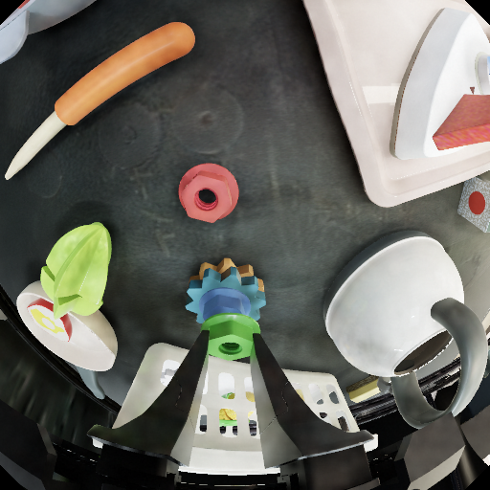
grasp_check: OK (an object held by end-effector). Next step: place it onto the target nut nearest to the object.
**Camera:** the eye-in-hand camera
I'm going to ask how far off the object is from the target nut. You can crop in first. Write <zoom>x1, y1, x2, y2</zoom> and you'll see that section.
<zoom>190, 280, 290, 380</zoom>
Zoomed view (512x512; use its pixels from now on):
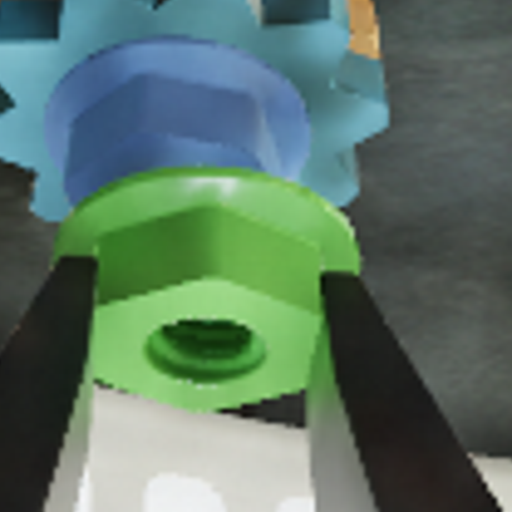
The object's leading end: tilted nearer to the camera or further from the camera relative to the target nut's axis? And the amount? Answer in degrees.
0.1 degrees nearer
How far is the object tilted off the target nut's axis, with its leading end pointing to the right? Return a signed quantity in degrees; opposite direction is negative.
-0.5
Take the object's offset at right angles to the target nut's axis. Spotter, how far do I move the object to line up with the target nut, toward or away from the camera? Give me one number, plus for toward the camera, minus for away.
-2.9 mm
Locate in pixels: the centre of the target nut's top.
(173, 206)
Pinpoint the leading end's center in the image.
(206, 261)
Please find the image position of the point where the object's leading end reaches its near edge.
(211, 161)
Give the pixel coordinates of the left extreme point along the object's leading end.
(53, 254)
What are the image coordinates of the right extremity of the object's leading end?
(358, 263)
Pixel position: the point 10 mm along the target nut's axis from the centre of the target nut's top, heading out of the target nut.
(170, 272)
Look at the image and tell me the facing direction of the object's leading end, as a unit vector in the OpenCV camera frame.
[-0.04, -0.52, 0.85]
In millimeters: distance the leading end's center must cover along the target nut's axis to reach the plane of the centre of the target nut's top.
10.4 mm
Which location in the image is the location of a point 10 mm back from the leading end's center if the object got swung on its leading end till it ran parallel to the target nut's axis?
(204, 334)
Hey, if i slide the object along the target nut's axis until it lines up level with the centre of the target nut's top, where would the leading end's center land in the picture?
(207, 192)
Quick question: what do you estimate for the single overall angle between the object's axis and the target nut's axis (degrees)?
0.5
